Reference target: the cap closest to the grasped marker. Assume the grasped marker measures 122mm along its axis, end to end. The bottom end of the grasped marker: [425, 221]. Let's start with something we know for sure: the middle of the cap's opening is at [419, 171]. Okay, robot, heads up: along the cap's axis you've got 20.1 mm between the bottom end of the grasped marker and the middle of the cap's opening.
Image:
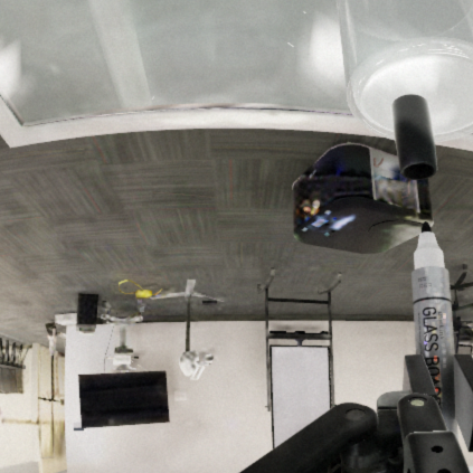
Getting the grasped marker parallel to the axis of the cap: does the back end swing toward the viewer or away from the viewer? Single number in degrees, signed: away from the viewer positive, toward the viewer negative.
4

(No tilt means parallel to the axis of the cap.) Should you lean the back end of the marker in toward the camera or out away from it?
away

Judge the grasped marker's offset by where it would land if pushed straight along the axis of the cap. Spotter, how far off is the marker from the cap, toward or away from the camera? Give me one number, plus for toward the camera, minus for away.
-10 mm

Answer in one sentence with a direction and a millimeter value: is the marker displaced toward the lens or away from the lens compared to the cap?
It is displaced 10 mm away from the lens.
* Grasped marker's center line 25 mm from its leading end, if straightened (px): [431, 276]
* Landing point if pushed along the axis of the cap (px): [420, 182]
